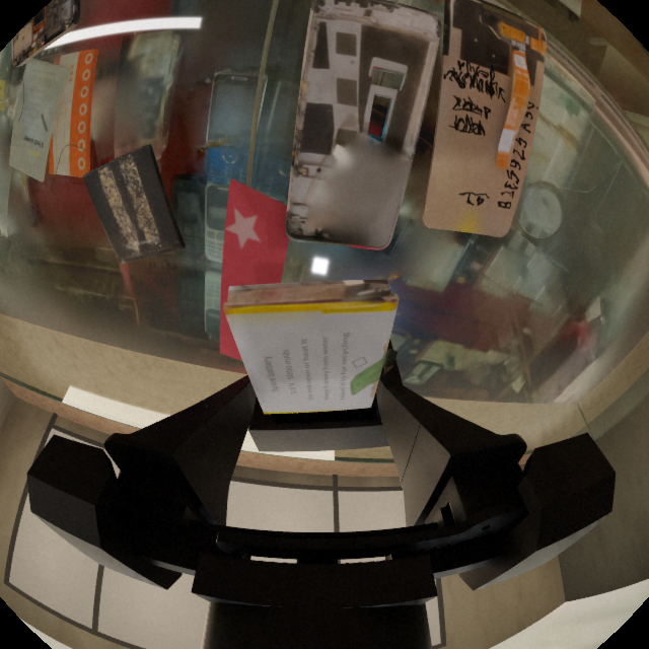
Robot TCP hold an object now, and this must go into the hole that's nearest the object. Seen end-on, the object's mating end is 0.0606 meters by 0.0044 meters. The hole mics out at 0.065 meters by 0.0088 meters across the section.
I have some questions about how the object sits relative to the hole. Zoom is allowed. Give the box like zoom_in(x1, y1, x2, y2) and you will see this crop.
zoom_in(210, 230, 450, 470)
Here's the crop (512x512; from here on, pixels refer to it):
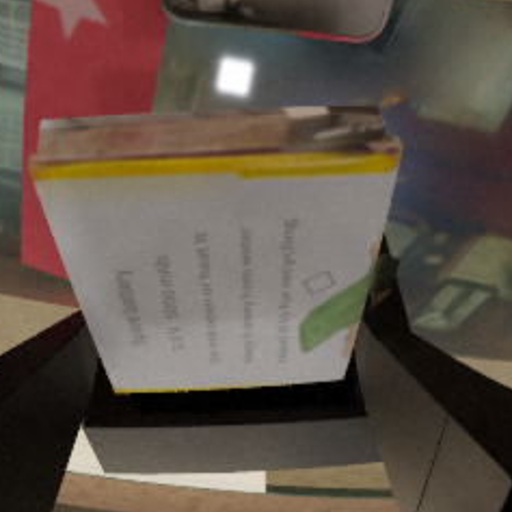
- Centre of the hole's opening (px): x=245, y=396
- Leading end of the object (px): x=228, y=383
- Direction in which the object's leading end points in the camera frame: [0.01, 0.68, 0.74]
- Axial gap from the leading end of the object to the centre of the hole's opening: 13 mm
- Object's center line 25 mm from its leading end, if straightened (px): x=226, y=328
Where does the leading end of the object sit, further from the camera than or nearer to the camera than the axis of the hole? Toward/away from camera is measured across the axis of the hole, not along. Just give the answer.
Nearer
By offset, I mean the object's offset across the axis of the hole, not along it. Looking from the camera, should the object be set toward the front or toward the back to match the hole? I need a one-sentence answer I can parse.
It should be set toward the back.
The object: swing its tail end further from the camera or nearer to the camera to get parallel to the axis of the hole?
Further
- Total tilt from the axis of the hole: 5°
